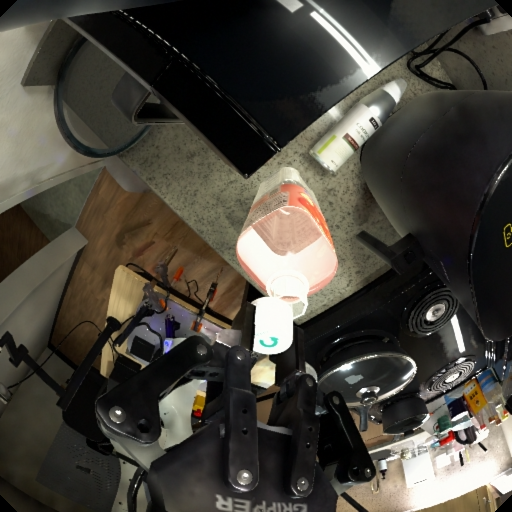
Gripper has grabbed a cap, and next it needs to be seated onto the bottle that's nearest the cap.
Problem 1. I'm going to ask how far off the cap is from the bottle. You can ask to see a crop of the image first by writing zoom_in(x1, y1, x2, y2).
zoom_in(200, 250, 330, 380)
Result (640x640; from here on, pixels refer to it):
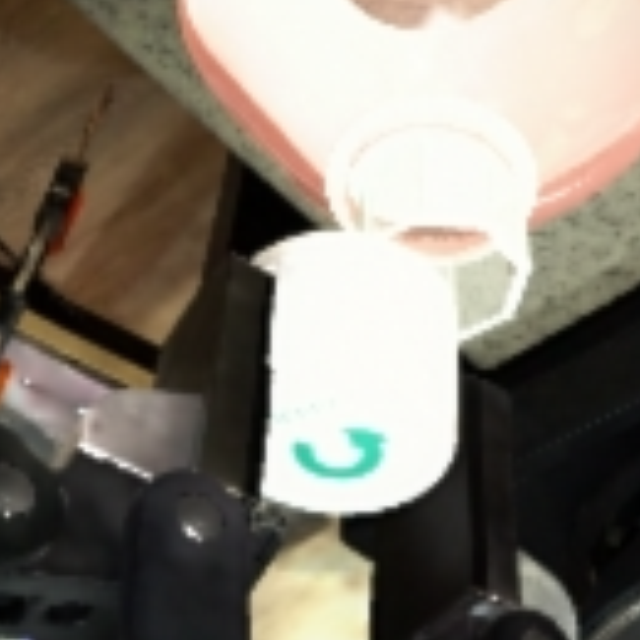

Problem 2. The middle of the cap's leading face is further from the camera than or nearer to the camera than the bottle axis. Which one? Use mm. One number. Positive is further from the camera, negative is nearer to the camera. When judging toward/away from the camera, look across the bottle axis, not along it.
2

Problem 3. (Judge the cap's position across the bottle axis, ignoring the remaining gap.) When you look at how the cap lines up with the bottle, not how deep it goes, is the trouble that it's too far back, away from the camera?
Yes

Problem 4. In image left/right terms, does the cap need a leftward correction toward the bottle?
No
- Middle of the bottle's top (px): x=439, y=281
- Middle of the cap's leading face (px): x=342, y=317
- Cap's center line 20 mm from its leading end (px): x=333, y=426
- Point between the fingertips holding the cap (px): x=336, y=364
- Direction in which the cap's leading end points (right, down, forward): [0.10, -0.49, 0.87]
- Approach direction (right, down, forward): [0.11, -0.50, 0.86]
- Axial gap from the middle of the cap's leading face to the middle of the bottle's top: 6 mm
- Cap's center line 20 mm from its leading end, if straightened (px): x=332, y=427
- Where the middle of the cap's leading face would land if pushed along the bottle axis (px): x=345, y=289
